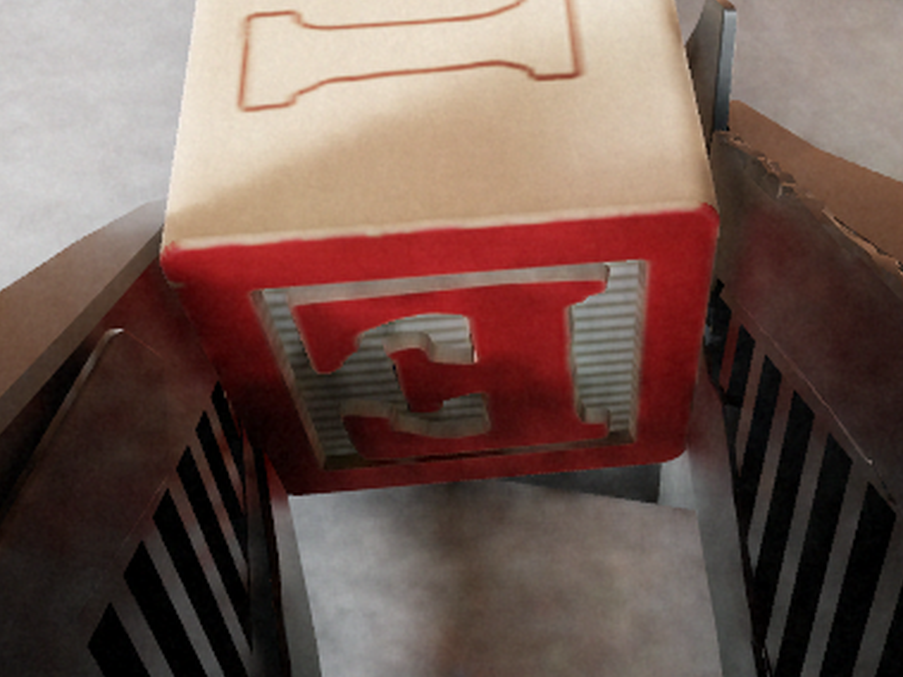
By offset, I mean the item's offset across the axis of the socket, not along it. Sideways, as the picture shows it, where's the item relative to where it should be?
Too far left
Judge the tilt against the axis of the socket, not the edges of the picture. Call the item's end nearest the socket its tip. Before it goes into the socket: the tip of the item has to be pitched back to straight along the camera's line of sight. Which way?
Away from the lens
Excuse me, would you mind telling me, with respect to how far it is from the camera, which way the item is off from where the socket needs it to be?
Too near the camera
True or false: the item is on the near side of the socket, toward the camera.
True
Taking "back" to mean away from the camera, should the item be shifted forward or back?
back
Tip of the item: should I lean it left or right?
Left.
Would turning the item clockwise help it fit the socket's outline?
Yes.
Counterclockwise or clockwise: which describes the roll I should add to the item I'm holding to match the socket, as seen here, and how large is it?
Clockwise, 11°.
